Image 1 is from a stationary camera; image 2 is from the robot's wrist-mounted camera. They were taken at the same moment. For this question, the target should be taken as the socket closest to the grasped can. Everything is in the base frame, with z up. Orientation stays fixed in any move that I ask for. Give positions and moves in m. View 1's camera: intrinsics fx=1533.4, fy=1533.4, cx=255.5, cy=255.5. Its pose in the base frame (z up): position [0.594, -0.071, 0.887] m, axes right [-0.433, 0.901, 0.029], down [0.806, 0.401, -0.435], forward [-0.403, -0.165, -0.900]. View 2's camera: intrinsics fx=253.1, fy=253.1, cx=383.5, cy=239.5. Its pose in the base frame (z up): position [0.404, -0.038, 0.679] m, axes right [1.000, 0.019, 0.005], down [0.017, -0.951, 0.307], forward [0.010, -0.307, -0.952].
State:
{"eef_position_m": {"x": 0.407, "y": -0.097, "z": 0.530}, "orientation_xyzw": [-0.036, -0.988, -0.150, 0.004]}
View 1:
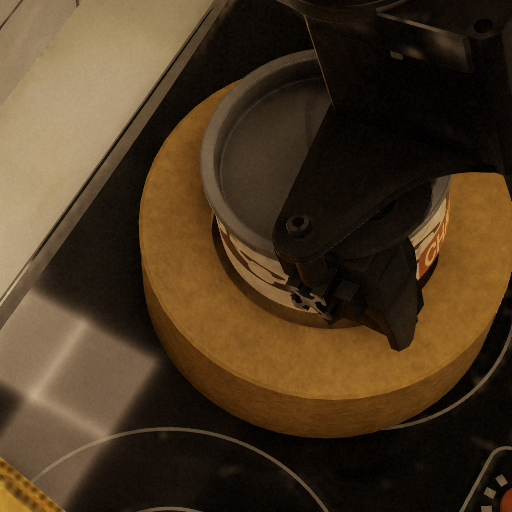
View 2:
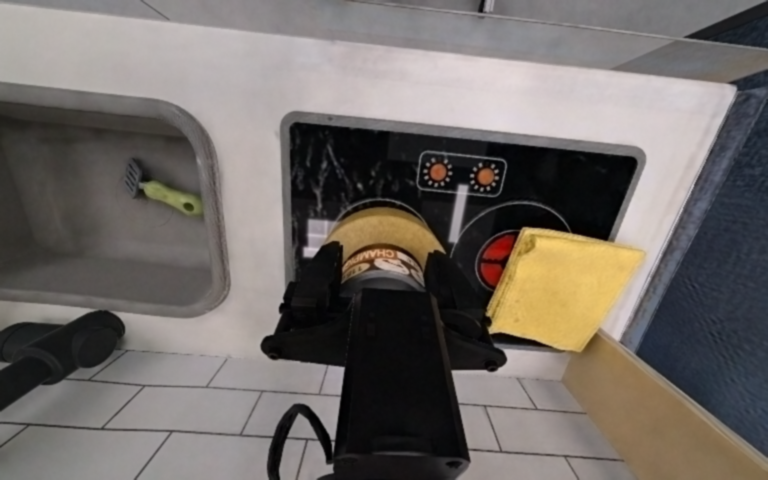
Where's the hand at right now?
{"x": 0.407, "y": -0.097, "z": 0.530}
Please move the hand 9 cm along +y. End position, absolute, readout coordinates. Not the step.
{"x": 0.407, "y": -0.007, "z": 0.530}
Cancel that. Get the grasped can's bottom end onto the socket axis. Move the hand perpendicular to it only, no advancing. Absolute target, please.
{"x": 0.408, "y": -0.098, "z": 0.530}
